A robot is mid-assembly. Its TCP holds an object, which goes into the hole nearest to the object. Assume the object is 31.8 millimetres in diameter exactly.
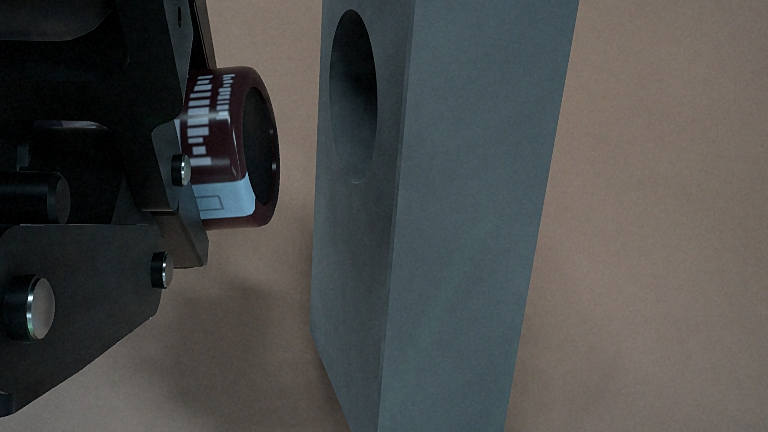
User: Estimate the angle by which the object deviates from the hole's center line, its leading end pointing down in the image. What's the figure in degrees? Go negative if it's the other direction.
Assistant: -3
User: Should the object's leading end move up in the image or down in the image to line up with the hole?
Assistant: up
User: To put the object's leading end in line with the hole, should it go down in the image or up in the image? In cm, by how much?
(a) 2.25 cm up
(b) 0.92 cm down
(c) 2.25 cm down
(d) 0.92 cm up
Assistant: d
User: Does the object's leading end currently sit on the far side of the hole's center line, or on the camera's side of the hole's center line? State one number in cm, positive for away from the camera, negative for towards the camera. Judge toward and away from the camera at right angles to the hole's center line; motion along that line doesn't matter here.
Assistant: -0.69
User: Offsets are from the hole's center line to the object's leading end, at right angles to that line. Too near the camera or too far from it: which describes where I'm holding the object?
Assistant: Too near the camera.
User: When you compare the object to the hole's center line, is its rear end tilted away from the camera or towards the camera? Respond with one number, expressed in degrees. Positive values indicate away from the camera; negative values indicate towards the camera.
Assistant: 25
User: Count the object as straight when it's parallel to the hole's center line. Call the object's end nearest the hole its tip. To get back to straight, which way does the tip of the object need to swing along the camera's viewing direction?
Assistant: Away from the camera
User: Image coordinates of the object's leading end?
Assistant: (261, 146)
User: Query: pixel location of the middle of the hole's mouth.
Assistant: (350, 97)
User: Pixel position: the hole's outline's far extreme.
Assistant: (329, 100)
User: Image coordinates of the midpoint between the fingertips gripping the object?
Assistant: (160, 173)
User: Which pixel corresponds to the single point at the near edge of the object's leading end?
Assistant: (238, 151)
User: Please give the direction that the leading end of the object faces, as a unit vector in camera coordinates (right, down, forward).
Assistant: [0.99, -0.07, -0.12]
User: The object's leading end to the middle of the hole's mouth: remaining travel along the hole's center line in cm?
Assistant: 2.07 cm
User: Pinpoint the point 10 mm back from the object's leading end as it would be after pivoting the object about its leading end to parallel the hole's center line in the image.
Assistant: (209, 148)
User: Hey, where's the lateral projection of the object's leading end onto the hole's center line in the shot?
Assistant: (253, 100)
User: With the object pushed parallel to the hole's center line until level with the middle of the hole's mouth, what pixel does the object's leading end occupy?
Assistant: (362, 142)
